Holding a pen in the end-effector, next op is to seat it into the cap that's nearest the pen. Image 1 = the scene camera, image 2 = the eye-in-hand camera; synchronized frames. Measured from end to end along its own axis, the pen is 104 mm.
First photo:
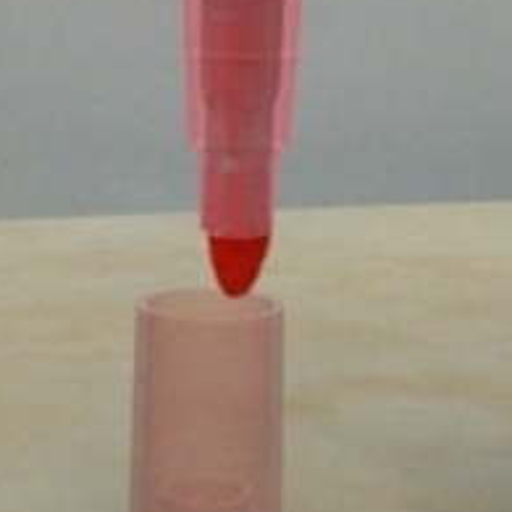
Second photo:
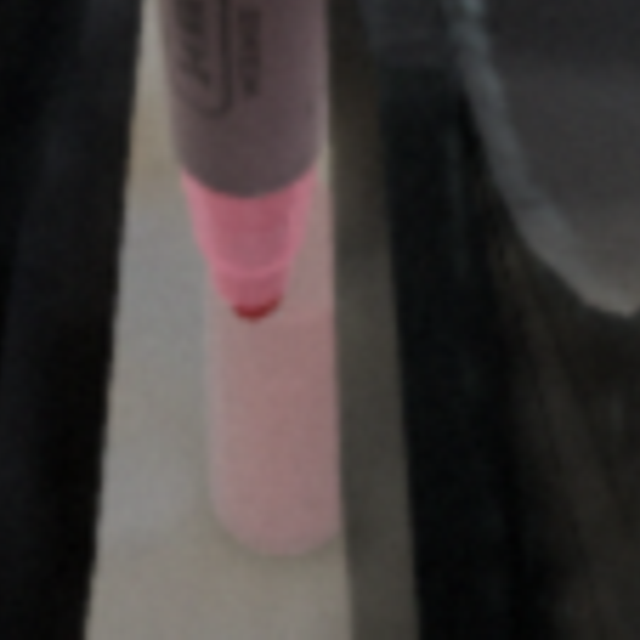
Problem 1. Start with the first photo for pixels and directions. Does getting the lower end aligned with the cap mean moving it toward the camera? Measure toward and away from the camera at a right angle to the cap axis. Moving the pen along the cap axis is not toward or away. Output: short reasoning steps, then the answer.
The first photo: lower end at (234, 299), cap at (210, 303)
The second photo: lower end at (251, 307), cap at (285, 246)
Let g be the gap along the axis, d the offset away from the first photo's camera, and s the offset to the right in the first photo
s ≈ 2.0 mm
In the first photo it looks 0.4 mm out along the axis: 0.98 g + 0.22 d = 0.4
In the second photo it looks -2.6 mm across the axis (right is positive): 0.68 d + 0.73 s = -2.6
Solving: g = 1.7 mm, d = -6.0 mm
Final answer: no

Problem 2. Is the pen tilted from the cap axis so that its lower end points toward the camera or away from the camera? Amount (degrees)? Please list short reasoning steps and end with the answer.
If it were straight, the pen would be seen about 78° from end-on
It's seen about 77° from end-on
Its rear end leans 78 - 77 = 1° toward the camera, so its lower end points away from the camera
Final answer: away, 1 deg

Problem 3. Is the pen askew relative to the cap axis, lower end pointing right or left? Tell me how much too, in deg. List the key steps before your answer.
Lower end at (234, 299)
20 mm back along its center line: (241, 53)
If it were straight, that would be at (240, 53)
The difference has a component of 1.3 px right
At about 12.23 px/mm, that's 1.3 / 12.23 = 0.1 mm
Its rear end leans asin(0.1 / 20) = 0° that way
Final answer: 0 deg
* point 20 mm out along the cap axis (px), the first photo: (215, 66)
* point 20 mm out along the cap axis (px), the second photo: (286, 107)
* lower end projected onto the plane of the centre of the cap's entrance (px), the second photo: (251, 318)
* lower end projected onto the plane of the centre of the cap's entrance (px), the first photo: (234, 319)

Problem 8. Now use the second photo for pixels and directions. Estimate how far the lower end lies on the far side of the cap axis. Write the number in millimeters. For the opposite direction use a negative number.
-5.7

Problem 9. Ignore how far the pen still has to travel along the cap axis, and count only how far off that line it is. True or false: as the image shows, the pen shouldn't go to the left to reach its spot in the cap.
True
